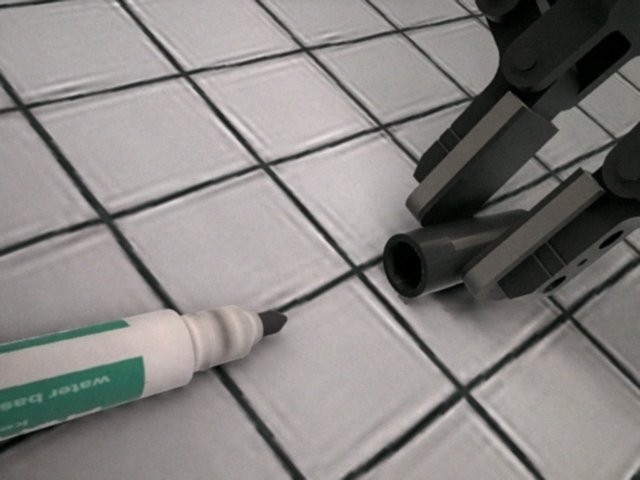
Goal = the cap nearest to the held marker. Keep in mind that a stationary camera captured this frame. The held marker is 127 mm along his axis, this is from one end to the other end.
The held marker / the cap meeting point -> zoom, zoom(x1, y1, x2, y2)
zoom(50, 70, 440, 460)
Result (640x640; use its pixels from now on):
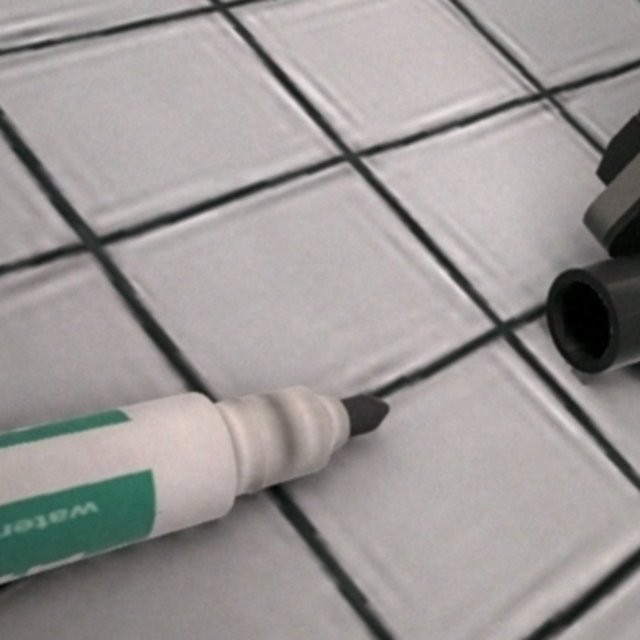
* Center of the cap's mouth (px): [580, 321]
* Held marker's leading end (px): [387, 407]
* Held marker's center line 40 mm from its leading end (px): [91, 483]
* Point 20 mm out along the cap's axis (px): [472, 351]
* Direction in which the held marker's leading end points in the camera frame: [0.78, -0.14, 0.61]
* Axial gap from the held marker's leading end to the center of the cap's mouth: 34 mm
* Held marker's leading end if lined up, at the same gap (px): [385, 376]
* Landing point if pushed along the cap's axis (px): [582, 350]
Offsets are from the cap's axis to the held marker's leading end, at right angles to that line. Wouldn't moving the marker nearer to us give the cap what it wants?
Yes
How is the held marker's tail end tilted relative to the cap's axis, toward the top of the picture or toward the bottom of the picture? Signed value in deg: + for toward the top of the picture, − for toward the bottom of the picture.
2
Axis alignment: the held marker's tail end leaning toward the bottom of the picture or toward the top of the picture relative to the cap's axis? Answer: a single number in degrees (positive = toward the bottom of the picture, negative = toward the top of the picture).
-2
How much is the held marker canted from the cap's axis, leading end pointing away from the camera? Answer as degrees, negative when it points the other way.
3
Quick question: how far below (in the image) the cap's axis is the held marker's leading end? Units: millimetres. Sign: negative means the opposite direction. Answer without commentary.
4
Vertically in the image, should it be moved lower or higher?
Higher
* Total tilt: 3°
